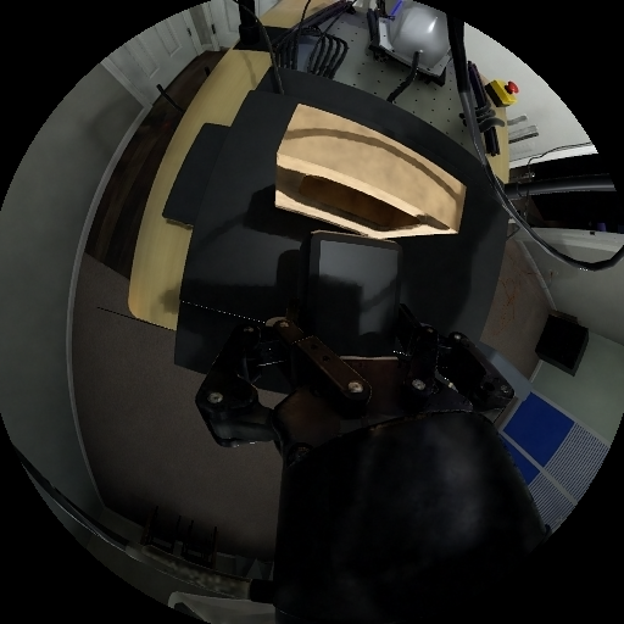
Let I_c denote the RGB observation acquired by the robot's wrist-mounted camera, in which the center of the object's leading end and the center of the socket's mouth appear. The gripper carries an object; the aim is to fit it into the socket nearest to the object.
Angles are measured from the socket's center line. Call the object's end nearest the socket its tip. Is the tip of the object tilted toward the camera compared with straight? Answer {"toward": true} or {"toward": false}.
{"toward": false}
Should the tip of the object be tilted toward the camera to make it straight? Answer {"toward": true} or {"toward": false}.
{"toward": true}
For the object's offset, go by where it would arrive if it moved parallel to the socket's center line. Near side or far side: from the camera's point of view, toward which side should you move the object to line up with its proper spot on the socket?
Near side
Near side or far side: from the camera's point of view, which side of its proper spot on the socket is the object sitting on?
Far side
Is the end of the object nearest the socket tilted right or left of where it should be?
left
